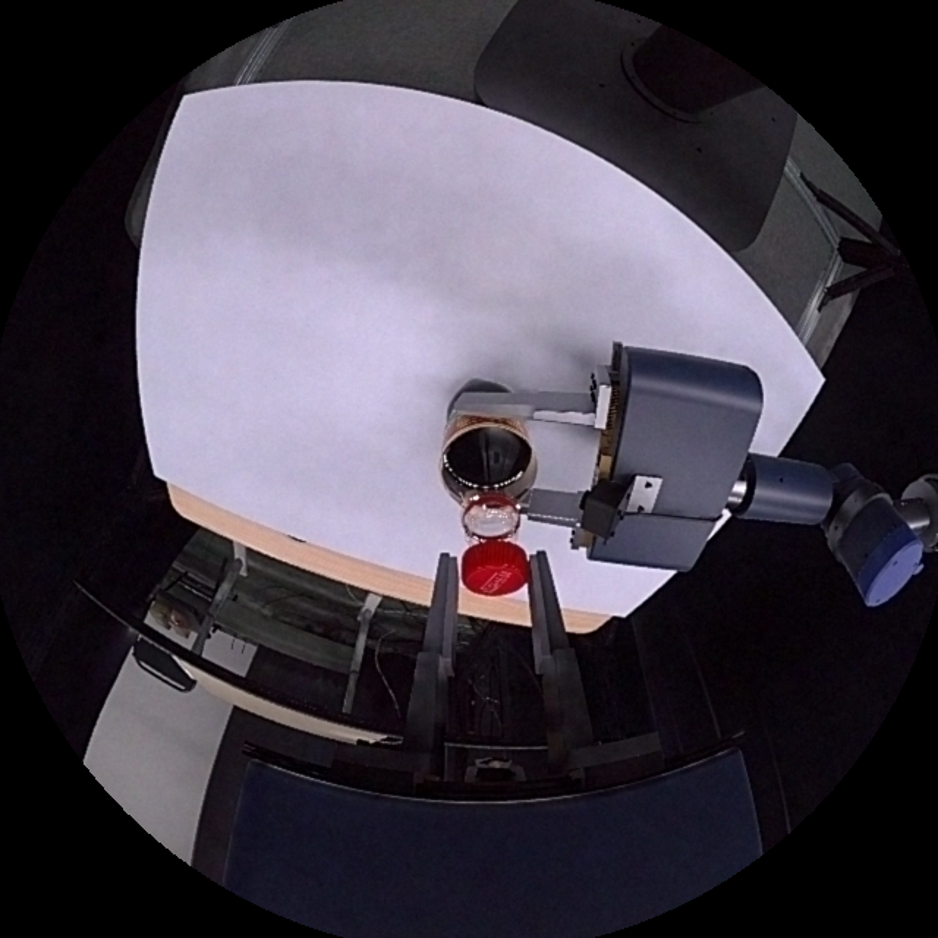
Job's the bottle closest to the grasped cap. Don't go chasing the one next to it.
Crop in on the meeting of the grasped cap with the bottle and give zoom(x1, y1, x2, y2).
zoom(420, 490, 570, 640)
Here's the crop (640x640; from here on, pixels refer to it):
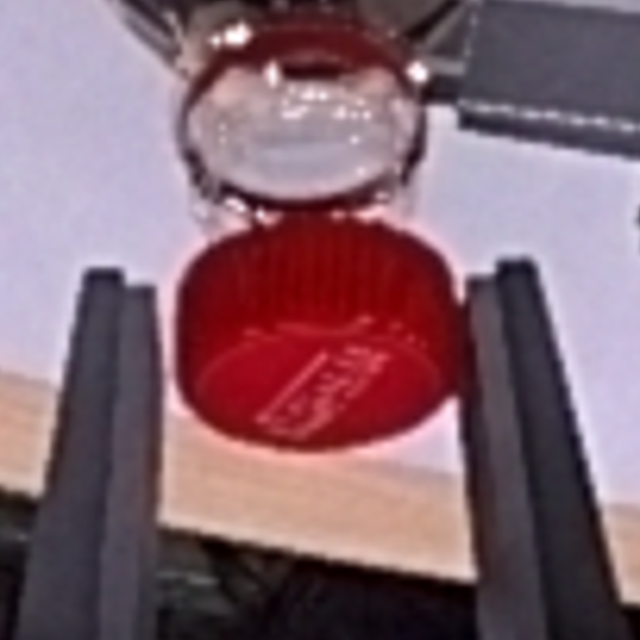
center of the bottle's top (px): [307, 212]
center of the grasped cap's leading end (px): [315, 294]
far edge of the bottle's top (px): [312, 282]
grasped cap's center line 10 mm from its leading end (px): [318, 373]
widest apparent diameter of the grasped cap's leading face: 280 px
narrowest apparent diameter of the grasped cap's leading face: 155 px
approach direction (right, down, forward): [0.01, -0.57, 0.82]
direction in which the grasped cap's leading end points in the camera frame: [0.02, -0.65, 0.76]
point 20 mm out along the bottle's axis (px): [315, 348]
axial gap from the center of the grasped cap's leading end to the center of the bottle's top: 1.4 cm
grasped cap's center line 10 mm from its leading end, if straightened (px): [320, 368]
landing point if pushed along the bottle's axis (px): [310, 200]
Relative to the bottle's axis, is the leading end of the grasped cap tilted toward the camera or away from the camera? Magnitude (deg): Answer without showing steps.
6° toward
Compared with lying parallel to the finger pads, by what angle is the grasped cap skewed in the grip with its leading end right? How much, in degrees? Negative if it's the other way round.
0
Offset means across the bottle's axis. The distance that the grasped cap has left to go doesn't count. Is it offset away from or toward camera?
Toward
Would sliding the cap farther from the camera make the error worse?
No
